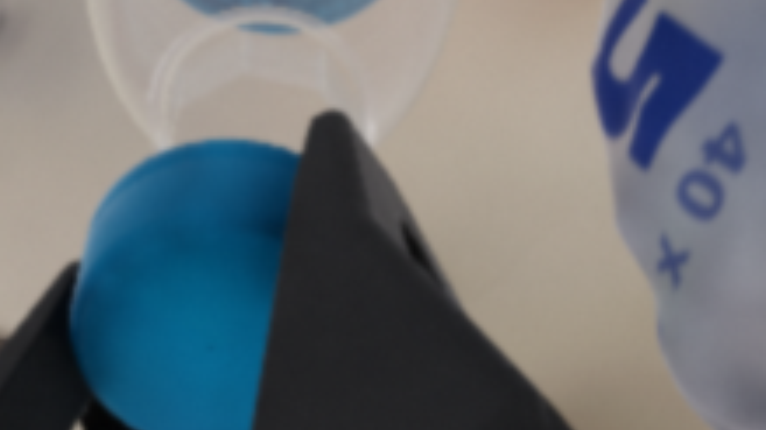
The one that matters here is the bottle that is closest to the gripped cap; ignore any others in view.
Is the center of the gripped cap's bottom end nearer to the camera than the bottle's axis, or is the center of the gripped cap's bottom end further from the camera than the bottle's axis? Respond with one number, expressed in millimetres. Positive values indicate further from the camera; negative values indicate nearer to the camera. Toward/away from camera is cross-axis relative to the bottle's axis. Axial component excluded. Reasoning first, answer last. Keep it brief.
Leading end at [232, 259], bottle at [259, 161]
Gap along the axis ≈ 19.2 mm
Pushed straight on, it lands at [240, 176]
Its miss has a component of 16.3 px further from the camera
Scale that way ≈ 7.12 px/mm
Offset = 16.3 / 7.12 = 2.3 mm
=> +2.3
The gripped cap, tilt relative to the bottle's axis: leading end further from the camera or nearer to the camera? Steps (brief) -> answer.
If it were straight, the gripped cap would be seen about 32° from end-on
It's seen about 38° from end-on
Its tail end leans 38 - 32 = 6° further from the camera, so its leading end points nearer to the camera
=> Nearer
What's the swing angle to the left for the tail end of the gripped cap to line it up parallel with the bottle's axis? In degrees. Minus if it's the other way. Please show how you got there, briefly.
Leading end at [232, 259]
10 mm back along its center line: [227, 319]
If it were straight, that would be at [228, 310]
The difference has a component of 0.3 px to the left
At about 9.52 px/mm, that's 0.3 / 9.52 = 0.0 mm
Its tail end leans asin(0.0 / 10) = 0° that way
=> 0
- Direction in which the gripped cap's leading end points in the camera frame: [0.01, -0.46, 0.89]
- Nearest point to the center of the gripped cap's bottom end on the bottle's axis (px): [253, 243]
